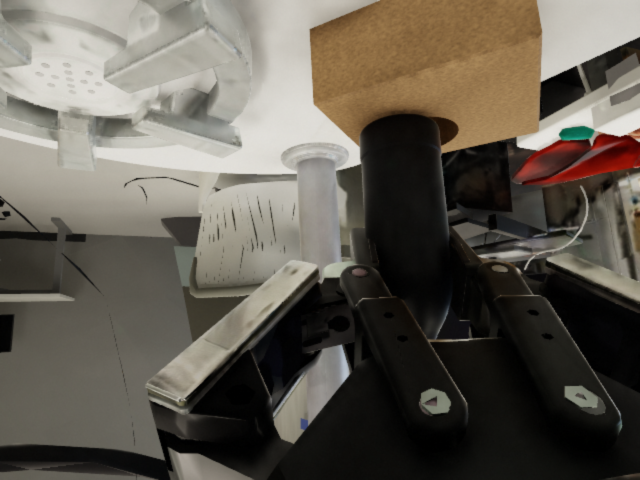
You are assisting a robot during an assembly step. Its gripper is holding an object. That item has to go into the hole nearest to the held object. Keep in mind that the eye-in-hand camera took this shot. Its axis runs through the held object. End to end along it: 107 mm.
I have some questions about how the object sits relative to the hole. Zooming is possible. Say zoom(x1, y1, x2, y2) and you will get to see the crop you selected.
zoom(260, 30, 570, 340)
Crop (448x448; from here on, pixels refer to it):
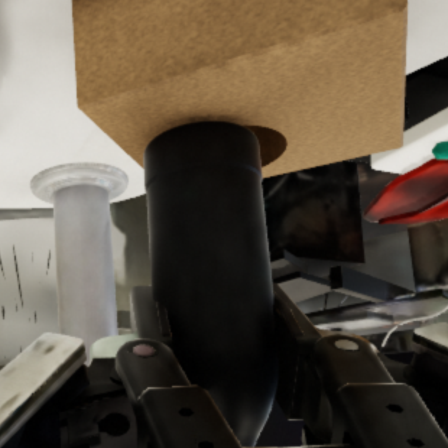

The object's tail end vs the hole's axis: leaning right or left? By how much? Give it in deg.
left, 1.0°

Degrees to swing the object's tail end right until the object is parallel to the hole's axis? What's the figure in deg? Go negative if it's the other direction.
1.0

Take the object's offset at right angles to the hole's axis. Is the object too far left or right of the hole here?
left

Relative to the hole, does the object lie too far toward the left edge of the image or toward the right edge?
It lies too far toward the left edge.

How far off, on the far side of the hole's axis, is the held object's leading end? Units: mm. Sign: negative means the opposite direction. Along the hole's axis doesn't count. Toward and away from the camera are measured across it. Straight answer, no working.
-10

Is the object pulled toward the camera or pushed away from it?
pulled

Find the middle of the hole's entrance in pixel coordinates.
x=226, y=154

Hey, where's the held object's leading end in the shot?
x=199, y=145

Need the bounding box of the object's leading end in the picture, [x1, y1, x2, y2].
[143, 117, 257, 169]

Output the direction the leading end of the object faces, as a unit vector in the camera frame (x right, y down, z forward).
[-0.03, -0.98, 0.19]

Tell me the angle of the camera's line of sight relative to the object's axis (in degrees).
64.9°

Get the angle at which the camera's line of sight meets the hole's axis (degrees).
66.2°

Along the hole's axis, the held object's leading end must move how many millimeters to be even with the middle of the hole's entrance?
1 mm

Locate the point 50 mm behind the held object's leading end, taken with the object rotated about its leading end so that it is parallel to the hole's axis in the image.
x=216, y=321

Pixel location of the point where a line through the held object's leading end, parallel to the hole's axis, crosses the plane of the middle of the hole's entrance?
x=199, y=143
